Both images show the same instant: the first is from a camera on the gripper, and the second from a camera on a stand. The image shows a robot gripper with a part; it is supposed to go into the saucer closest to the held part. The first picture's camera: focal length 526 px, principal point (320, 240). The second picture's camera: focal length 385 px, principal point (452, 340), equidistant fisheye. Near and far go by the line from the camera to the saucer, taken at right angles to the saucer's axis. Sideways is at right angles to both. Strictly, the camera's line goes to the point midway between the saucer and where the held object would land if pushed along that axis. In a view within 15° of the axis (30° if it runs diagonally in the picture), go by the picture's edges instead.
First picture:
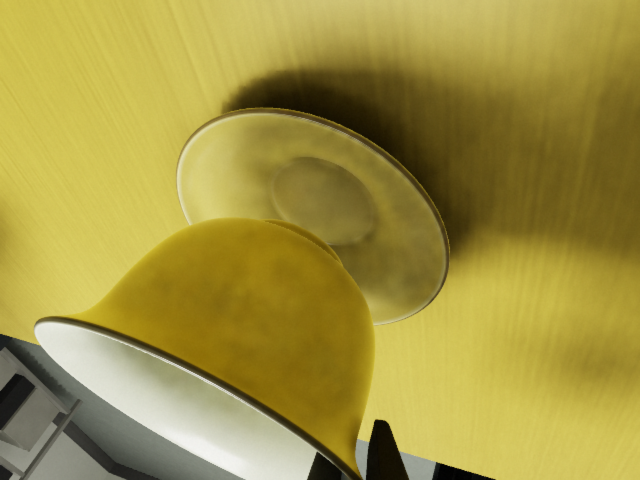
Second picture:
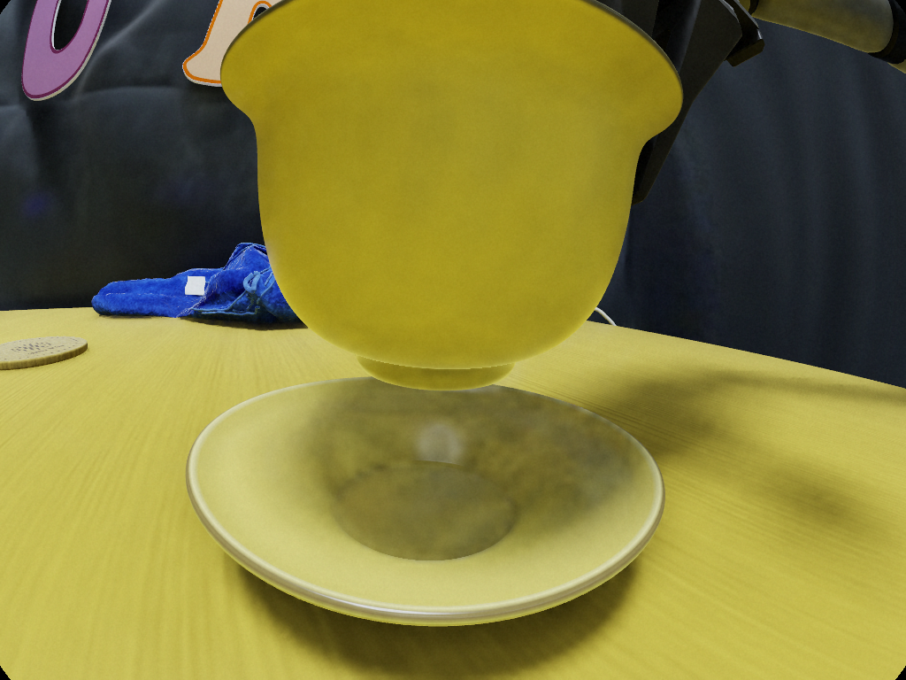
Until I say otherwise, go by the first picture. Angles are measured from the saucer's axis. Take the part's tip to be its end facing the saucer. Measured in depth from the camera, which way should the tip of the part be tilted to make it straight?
Away from the camera
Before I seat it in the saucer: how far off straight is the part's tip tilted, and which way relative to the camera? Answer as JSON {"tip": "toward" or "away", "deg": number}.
{"tip": "toward", "deg": 6}
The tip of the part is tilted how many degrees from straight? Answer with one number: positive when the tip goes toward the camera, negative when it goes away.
+6°
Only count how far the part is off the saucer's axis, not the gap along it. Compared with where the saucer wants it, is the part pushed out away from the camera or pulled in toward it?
Pulled in
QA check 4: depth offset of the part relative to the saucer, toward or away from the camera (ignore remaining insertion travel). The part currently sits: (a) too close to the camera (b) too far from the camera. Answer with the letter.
a
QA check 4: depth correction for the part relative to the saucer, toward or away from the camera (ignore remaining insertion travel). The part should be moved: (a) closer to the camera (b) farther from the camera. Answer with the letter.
b
